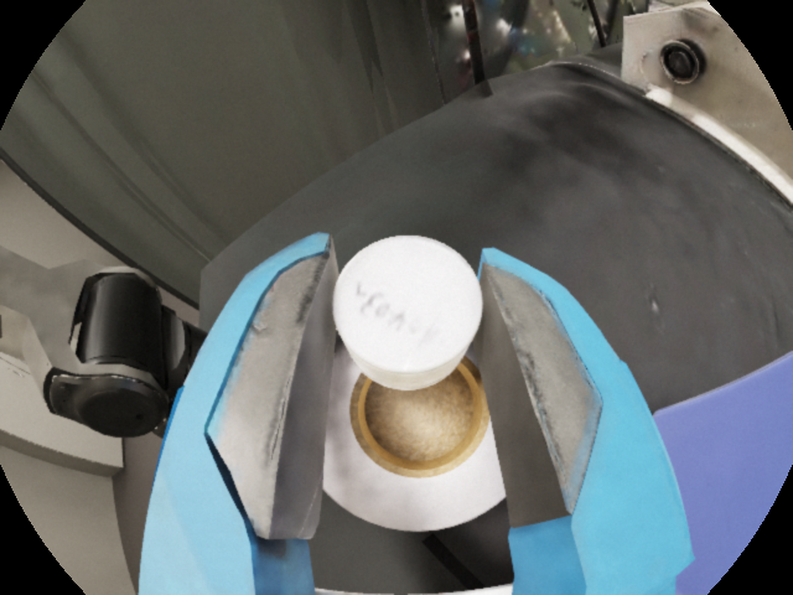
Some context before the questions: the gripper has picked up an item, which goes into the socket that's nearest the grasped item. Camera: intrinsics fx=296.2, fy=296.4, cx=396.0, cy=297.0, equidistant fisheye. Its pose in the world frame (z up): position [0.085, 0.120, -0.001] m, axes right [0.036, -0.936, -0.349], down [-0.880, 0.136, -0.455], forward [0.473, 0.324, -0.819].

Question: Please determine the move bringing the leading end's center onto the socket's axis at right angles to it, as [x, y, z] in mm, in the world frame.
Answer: [-26.3, -3.3, -5.8]
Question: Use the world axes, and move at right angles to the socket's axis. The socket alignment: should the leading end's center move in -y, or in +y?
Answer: -y
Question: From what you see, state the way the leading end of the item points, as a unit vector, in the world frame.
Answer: [0.06, 0.32, -0.95]
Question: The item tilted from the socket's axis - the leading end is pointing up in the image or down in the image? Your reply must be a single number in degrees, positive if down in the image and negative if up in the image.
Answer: 6
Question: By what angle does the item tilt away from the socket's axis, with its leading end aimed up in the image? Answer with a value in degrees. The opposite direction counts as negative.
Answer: -6
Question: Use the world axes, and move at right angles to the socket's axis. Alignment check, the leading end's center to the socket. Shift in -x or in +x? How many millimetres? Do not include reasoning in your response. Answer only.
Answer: 26 mm -x
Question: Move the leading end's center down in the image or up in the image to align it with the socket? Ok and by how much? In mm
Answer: 27 mm down
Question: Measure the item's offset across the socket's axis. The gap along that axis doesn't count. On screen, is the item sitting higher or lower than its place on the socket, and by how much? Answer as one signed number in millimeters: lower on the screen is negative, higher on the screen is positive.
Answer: +27 mm
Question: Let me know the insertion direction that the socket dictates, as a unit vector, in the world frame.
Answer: [0.17, 0.31, -0.94]
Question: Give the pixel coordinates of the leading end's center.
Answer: (407, 327)
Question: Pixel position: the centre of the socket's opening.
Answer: (420, 410)
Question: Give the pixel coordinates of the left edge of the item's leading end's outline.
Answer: (344, 327)
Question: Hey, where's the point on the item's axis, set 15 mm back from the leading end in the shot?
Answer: (407, 309)
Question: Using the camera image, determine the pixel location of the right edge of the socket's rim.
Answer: (482, 407)
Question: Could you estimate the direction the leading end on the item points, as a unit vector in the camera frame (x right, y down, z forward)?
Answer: [0.03, 0.42, 0.91]
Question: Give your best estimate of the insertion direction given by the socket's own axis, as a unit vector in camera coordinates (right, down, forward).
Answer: [0.05, 0.32, 0.95]
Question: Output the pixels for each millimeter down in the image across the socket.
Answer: 3.0
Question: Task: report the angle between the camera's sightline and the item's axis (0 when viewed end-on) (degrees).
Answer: 19
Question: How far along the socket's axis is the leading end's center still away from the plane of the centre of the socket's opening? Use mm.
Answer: Unclear from nearly end-on: about 5 to 16 mm. A look from the side would settle it.
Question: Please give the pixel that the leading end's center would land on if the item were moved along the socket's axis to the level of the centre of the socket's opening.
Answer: (407, 331)
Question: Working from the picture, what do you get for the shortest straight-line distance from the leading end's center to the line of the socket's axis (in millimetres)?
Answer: 27
